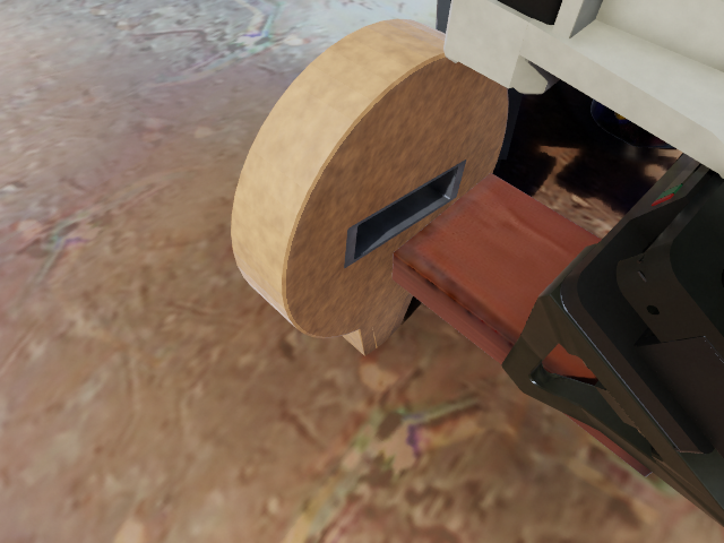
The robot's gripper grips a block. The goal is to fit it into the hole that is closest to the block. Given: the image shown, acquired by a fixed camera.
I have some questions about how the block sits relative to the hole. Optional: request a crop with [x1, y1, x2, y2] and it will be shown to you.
[270, 60, 590, 380]
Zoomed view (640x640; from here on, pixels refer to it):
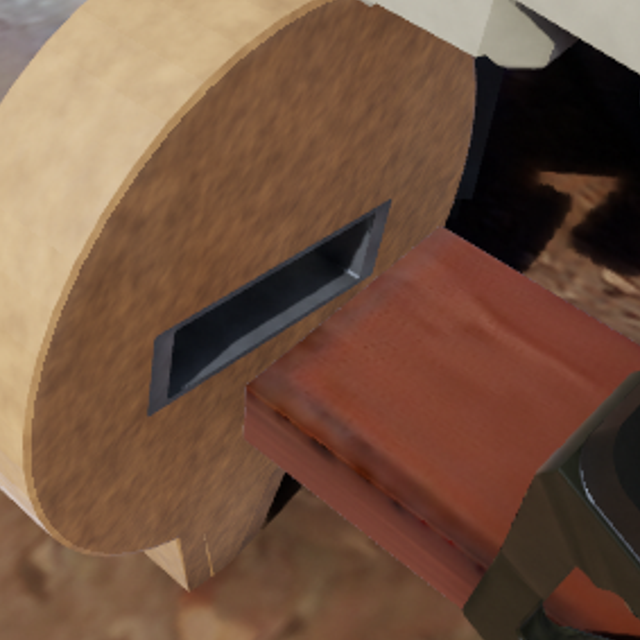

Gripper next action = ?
Twist the block 9.9 degrees clockwise, as seen from its tail end. Shift the block 3.4 mm toward the bottom of the picture and 6.2 mm nearer to the camera. Then slide it straight in.

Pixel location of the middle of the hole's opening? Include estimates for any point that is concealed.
(276, 302)

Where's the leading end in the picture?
(343, 328)

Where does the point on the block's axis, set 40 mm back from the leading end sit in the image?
(500, 436)

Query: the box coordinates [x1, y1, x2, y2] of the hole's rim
[166, 212, 376, 400]

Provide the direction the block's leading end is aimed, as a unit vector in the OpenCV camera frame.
[-0.70, -0.56, 0.43]

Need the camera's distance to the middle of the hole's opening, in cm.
23.5 cm

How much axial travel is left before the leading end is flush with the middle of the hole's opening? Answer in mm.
13.6 mm

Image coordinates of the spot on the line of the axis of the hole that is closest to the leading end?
(324, 335)

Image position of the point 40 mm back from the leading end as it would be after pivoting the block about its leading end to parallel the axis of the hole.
(500, 435)
